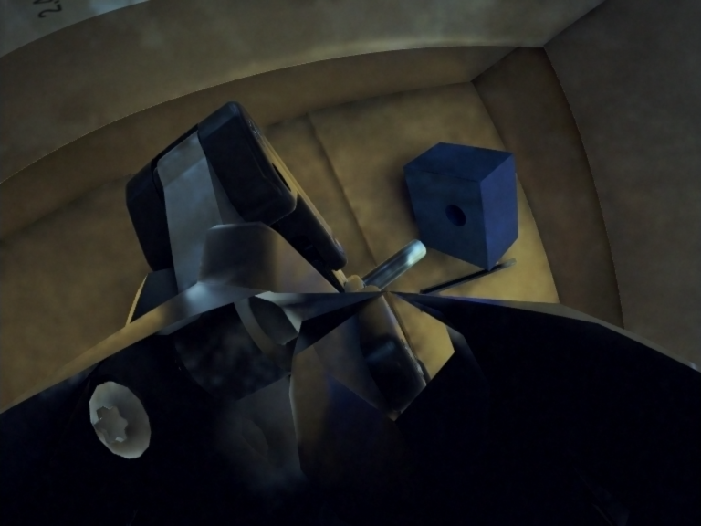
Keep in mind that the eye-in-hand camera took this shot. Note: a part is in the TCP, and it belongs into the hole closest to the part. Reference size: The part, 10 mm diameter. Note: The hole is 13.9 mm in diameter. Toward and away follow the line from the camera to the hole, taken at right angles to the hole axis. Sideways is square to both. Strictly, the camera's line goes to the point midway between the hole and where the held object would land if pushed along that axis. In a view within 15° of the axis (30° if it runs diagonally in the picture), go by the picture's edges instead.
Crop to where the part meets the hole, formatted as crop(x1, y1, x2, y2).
crop(360, 200, 490, 330)
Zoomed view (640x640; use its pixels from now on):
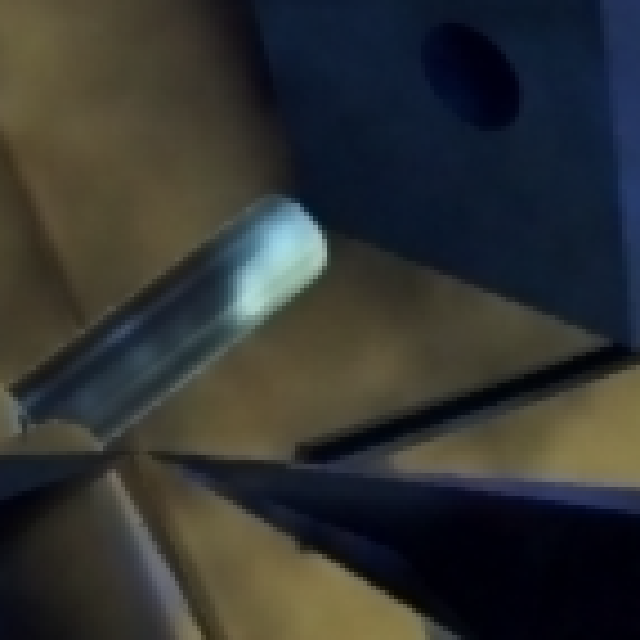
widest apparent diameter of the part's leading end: 96 px
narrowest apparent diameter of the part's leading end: 55 px
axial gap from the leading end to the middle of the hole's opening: 30.5 mm
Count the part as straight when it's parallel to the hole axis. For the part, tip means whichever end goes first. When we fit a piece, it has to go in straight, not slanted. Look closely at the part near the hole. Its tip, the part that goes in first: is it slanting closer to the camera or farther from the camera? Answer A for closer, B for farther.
B
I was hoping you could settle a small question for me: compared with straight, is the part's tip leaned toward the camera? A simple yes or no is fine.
No
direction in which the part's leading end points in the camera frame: [0.75, -0.52, 0.42]
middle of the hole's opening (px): (470, 76)
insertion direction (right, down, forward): [0.73, -0.58, 0.36]
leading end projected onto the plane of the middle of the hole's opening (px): (461, 83)
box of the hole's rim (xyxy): [420, 22, 521, 129]
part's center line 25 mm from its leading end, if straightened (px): (126, 381)
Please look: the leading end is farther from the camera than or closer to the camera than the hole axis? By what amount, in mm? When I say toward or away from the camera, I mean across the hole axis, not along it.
farther, 2.0 mm
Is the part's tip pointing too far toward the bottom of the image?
Yes
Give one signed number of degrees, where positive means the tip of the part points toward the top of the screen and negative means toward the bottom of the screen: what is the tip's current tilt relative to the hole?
-3
